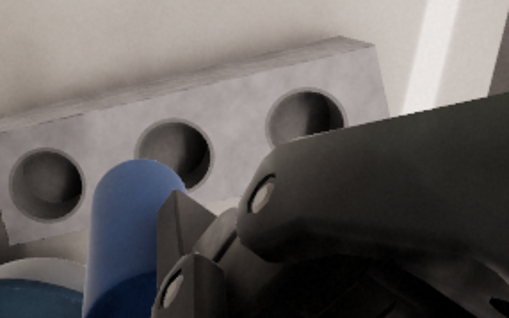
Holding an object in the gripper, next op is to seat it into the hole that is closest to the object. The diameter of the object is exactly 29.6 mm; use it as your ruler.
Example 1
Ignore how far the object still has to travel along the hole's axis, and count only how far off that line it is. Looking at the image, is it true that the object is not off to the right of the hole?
Yes

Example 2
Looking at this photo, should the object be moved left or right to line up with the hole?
It should be moved right.

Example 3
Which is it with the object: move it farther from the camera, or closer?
Move it farther from the camera, 7.7 mm.

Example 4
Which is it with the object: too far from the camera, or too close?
Too close to the camera, 7.7 mm.

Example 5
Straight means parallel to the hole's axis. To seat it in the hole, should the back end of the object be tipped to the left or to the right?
left

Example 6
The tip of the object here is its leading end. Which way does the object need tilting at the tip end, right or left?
Right
